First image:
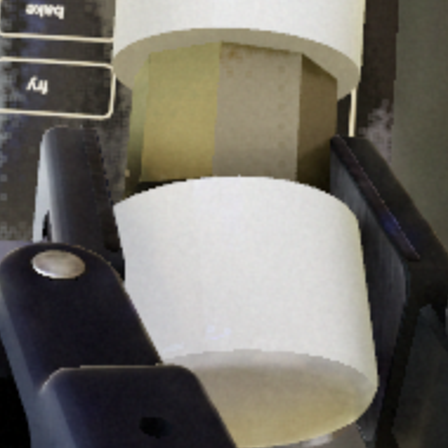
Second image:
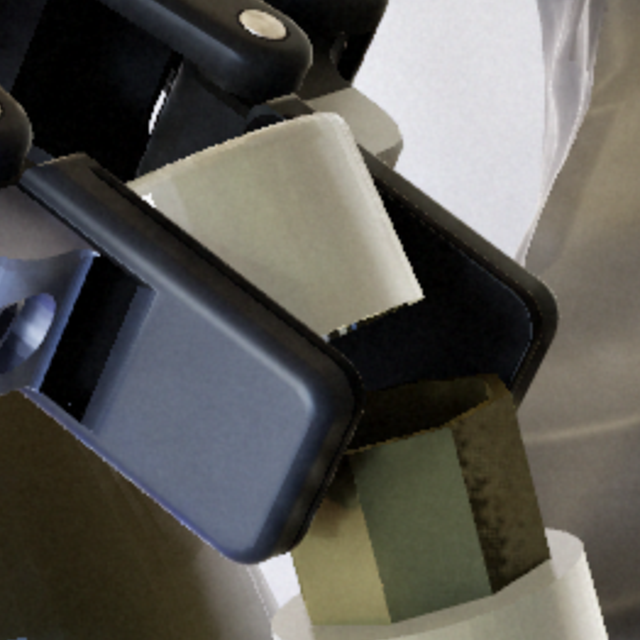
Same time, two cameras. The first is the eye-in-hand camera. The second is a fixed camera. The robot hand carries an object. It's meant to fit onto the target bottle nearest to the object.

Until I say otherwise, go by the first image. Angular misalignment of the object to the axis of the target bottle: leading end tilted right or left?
Left

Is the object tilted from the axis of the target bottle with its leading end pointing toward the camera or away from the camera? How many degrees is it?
13° away

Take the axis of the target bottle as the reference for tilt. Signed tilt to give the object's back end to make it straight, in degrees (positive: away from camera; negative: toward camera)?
+13°

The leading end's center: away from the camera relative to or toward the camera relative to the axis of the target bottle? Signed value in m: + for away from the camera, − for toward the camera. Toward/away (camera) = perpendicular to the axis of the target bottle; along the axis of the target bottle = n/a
-0.009

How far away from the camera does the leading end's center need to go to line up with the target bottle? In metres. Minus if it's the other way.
0.009
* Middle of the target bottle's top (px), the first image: [225, 205]
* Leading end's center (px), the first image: [219, 243]
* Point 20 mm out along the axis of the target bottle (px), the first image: [215, 367]
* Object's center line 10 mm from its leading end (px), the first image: [226, 323]
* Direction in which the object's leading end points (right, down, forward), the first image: [0.04, -0.85, 0.52]
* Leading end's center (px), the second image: [275, 359]
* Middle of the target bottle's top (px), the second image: [383, 415]
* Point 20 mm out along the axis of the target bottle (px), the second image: [332, 214]
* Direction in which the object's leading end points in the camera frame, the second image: [0.39, 0.92, 0.00]
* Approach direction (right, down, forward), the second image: [0.22, 0.95, 0.20]
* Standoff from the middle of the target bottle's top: 0.007 m
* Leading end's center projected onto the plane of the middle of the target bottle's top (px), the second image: [293, 429]
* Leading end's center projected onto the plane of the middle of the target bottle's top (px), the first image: [223, 183]

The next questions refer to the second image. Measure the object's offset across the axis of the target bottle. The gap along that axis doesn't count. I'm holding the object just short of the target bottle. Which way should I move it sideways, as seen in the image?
Right.
